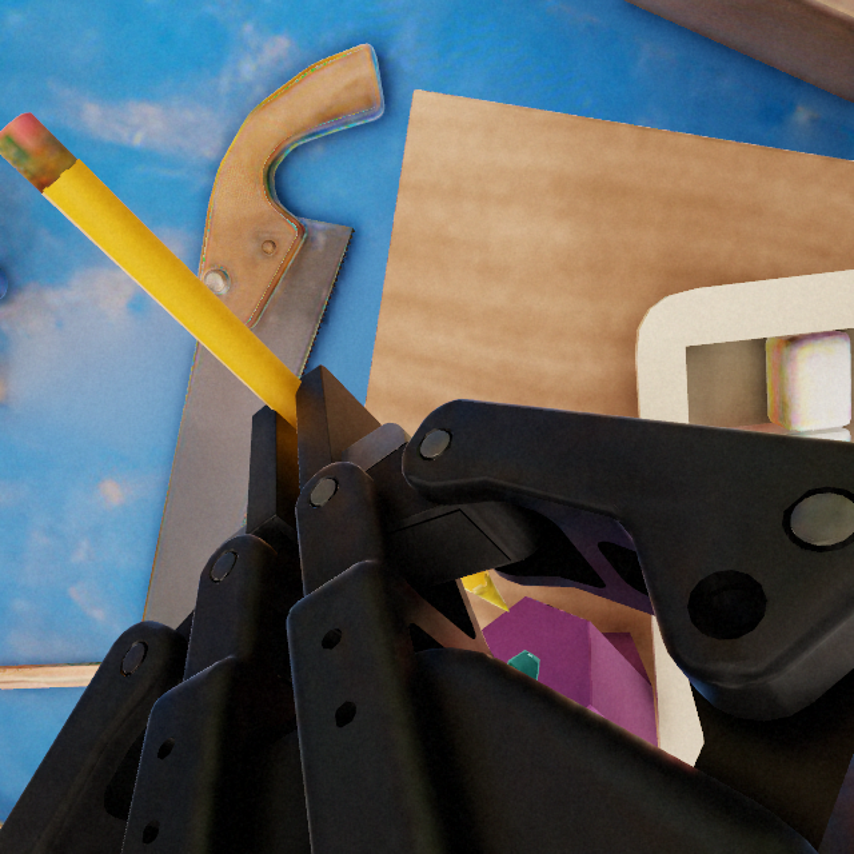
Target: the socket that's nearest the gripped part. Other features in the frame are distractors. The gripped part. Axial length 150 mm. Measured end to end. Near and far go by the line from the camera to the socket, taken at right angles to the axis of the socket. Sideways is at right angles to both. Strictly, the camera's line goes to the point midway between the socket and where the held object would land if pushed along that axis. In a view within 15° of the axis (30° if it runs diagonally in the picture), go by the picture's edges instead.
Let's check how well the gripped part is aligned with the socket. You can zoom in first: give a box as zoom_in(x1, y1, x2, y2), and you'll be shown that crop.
zoom_in(440, 540, 630, 730)
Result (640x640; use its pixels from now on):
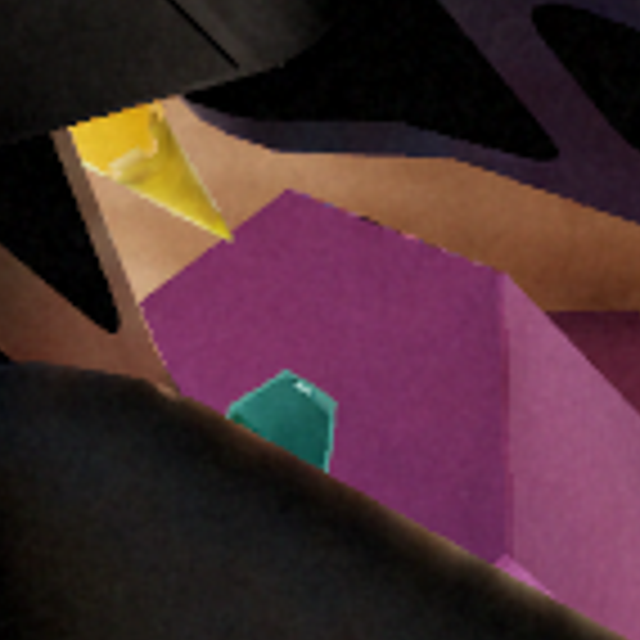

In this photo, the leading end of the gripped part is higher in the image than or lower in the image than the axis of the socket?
Higher

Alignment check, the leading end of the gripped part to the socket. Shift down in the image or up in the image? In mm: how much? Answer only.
Down, 9.4 mm

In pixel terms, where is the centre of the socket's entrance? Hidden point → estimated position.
[276, 438]

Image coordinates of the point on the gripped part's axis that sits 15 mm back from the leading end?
[131, 142]

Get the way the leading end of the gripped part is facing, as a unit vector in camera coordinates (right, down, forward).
[0.57, 0.63, 0.53]

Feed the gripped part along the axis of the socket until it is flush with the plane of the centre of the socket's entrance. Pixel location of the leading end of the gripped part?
[323, 325]
